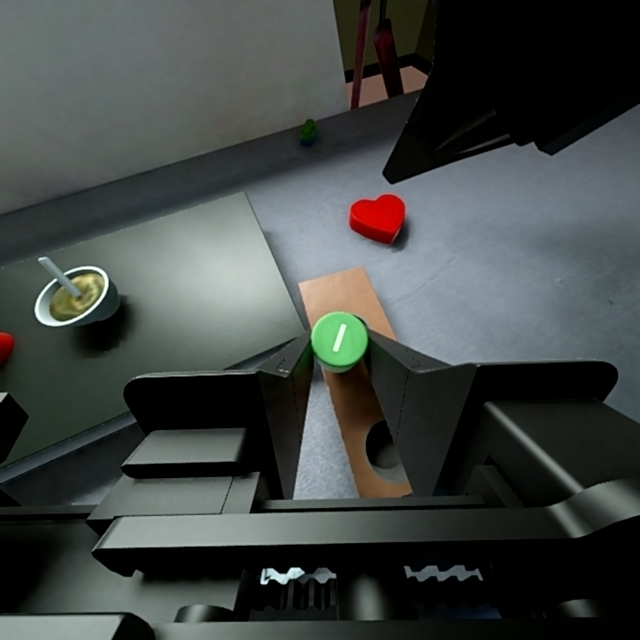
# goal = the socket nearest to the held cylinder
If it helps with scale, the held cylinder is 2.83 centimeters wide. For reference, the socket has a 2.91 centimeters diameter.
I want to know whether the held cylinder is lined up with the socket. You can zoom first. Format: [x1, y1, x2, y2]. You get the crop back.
[270, 250, 430, 410]
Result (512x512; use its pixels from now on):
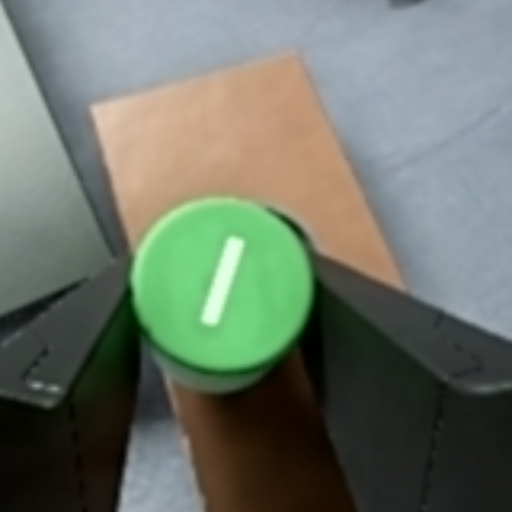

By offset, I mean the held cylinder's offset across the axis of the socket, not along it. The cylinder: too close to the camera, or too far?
Too close

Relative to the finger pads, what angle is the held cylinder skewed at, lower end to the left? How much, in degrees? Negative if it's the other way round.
0

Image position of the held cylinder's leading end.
(213, 318)

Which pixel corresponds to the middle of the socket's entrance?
(253, 267)

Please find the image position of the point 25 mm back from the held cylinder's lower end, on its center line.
(221, 286)

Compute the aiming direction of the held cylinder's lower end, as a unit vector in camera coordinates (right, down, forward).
[0.03, 0.36, 0.93]

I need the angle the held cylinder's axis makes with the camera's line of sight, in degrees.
12°

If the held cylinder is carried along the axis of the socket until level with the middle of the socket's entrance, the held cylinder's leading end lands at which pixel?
(211, 328)

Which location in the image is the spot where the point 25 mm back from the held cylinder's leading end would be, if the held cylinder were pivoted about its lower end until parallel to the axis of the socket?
(221, 283)
